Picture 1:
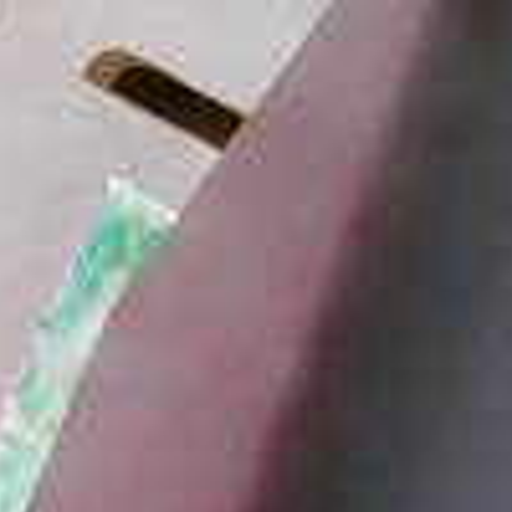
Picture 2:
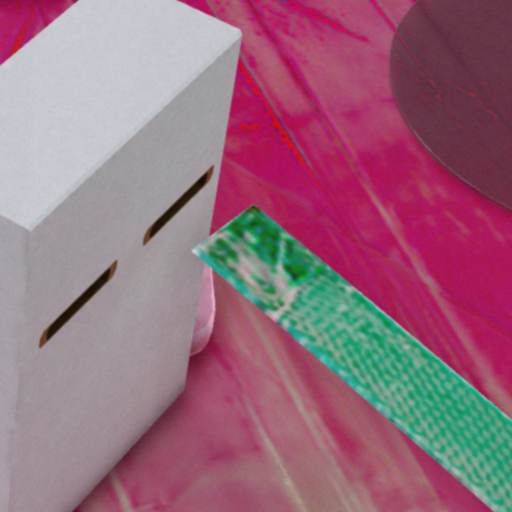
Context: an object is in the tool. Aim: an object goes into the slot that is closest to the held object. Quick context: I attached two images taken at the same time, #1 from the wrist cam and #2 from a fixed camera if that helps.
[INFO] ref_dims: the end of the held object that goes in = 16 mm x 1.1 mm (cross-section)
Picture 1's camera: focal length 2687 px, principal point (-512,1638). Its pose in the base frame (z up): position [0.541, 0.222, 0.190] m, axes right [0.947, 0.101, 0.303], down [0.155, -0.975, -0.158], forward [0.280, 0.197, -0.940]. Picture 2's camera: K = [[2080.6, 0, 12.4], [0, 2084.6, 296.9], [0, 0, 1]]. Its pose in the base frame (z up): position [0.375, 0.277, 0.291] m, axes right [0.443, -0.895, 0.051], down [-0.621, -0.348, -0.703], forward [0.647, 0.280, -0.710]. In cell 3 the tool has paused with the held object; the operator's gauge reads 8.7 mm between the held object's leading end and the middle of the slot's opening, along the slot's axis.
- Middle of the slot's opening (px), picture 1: (237,135)
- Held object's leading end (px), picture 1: (212,245)
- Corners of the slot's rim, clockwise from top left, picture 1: (131,57), (366,182), (340,210), (108,88)
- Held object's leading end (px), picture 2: (223,227)
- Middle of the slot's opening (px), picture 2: (178,204)
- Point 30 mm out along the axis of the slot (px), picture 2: (335,284)
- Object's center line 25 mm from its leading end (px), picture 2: (335,327)
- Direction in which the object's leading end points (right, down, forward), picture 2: [-0.69, -0.65, 0.31]
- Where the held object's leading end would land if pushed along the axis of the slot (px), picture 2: (179,204)
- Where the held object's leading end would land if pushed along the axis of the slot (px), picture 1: (237,136)
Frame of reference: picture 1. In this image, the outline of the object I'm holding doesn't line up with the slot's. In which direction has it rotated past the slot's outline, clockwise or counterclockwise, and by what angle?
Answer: Counterclockwise, 2.7°.
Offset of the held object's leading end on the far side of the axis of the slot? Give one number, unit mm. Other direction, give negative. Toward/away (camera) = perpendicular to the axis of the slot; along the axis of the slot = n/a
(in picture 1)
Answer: 0.0
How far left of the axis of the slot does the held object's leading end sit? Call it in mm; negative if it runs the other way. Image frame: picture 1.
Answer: 0.0
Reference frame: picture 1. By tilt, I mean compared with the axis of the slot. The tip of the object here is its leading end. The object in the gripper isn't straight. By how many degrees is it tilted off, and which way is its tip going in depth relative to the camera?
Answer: 7.5°, tip toward the camera
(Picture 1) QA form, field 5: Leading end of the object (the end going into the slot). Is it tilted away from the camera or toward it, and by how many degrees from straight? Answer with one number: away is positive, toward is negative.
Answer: -7.5°
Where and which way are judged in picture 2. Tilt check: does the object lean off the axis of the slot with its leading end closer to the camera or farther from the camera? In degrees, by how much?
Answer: 2.3° closer
